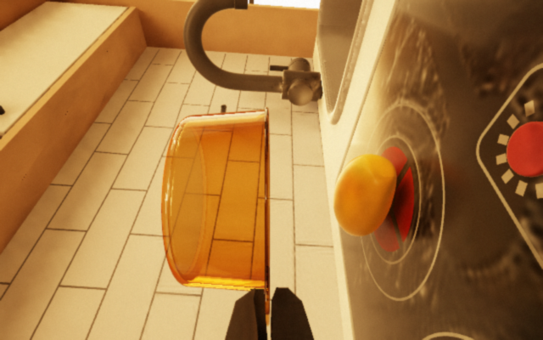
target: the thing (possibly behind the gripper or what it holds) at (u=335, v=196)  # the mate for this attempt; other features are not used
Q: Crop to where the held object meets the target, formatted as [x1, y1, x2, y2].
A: [170, 30, 480, 340]
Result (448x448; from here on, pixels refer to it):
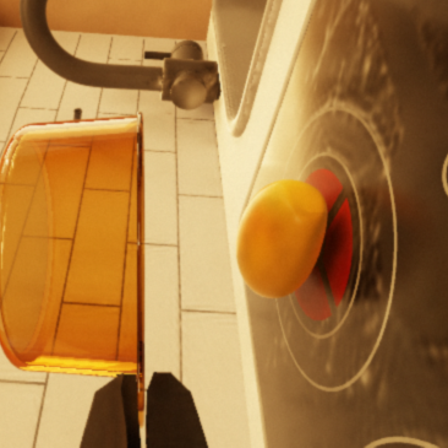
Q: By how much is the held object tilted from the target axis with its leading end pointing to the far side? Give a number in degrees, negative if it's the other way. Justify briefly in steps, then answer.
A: Leading end at (142, 243)
30 mm back along its center line: (51, 243)
If it were straight, that would be at (52, 237)
The difference has a component of 0.1 px to the near side
At about 0.63 px/mm, that's 0.1 / 0.63 = 0.2 mm
Its back end leans asin(0.2 / 30) = 0° that way
Answer: 0
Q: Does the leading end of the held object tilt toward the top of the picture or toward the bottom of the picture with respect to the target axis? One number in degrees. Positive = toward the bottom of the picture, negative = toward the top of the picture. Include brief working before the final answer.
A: Leading end at (142, 243)
30 mm back along its center line: (51, 243)
If it were straight, that would be at (52, 237)
The difference has a component of 6.1 px toward the bottom of the picture
At about 3.05 px/mm, that's 6.1 / 3.05 = 2.0 mm
Its back end leans asin(2.0 / 30) = 4° that way, so its leading end points toward the top of the picture
Answer: -4
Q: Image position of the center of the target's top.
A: (239, 240)
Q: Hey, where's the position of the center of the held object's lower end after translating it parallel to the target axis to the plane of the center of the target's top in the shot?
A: (240, 249)
